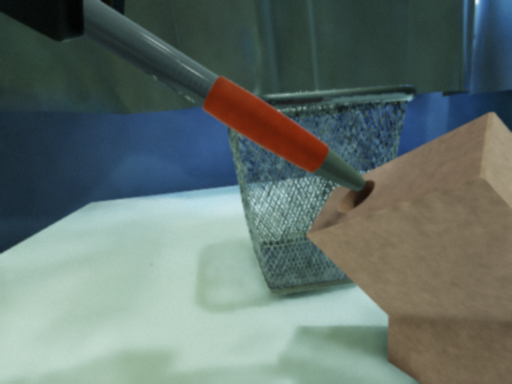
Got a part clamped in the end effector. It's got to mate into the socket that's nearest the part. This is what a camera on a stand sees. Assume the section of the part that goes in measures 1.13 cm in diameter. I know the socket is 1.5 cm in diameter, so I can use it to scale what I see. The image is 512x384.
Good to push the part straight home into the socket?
No. Swing the part's back end 13 deg to the right and 8 deg away from the viewer, pivoting on its leading end. Shift the part 4 mm to the left and 1 mm away from the viewer. Then guide it straight in.
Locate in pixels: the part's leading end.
[361, 185]
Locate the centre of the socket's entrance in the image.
[355, 196]
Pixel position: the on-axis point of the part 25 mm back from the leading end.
[298, 146]
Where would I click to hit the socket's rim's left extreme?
[338, 210]
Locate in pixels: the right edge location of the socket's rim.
[373, 180]
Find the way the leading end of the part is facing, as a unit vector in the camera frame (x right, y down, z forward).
[0.86, 0.48, 0.18]
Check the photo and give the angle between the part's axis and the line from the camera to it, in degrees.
62
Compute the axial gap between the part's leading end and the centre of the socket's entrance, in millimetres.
2
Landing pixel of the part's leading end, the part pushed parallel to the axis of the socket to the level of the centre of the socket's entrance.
[365, 189]
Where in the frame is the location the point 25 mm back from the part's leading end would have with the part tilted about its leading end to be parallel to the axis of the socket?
[308, 131]
